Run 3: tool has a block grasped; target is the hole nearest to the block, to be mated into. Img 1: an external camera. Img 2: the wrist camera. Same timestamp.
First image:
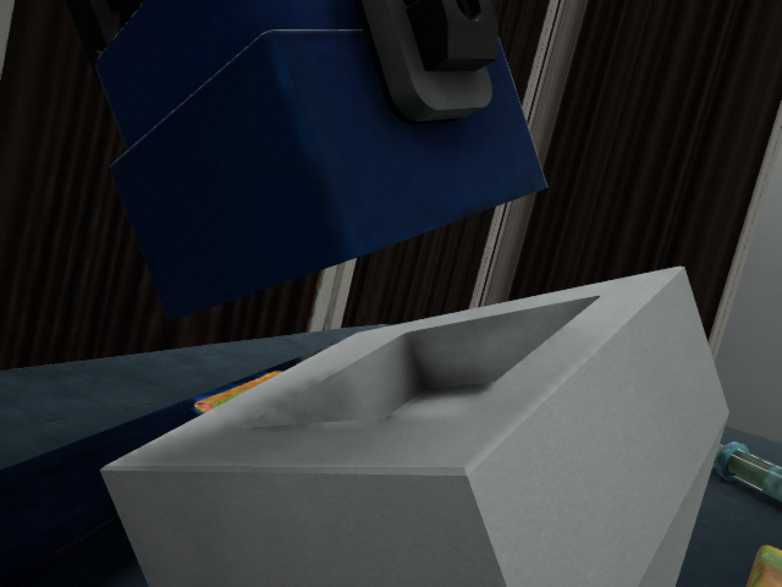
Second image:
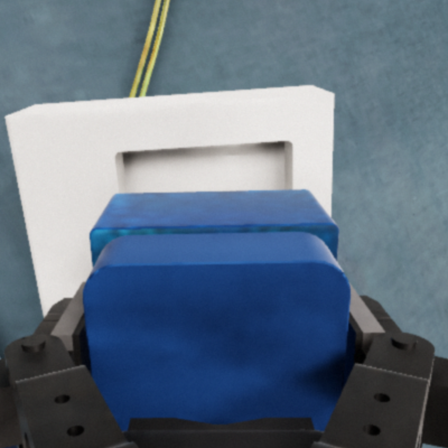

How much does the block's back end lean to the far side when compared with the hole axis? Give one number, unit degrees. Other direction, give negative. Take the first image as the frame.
1

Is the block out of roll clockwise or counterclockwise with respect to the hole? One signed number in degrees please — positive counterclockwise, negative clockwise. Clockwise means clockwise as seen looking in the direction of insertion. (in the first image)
-2

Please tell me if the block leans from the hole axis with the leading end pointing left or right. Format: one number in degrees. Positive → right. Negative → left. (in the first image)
0

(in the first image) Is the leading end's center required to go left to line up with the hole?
no

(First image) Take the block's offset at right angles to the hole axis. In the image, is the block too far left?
Yes

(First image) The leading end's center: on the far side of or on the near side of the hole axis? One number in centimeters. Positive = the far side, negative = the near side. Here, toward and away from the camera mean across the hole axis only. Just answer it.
-0.65

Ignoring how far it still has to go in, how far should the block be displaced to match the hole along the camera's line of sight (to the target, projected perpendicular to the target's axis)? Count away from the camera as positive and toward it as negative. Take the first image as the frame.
+6.5 mm
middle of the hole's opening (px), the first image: (423, 360)
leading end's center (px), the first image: (357, 254)
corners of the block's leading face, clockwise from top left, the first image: (164, 323), (362, 251), (551, 186), (348, 260)
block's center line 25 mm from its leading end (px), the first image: (318, 143)
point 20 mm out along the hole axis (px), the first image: (394, 279)
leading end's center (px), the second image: (212, 283)
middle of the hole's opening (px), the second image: (208, 230)
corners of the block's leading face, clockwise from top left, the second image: (110, 193), (312, 189), (303, 363), (124, 366)
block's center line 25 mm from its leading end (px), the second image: (214, 319)
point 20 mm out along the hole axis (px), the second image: (209, 250)
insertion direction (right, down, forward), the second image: [0.00, -0.36, 0.93]
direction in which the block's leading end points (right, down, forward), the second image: [0.01, -0.34, 0.94]
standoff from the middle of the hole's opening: 2.81 cm
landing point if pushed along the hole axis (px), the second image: (210, 251)
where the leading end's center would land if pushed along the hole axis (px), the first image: (401, 375)

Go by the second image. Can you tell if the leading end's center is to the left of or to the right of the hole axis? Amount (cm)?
0.03 cm right
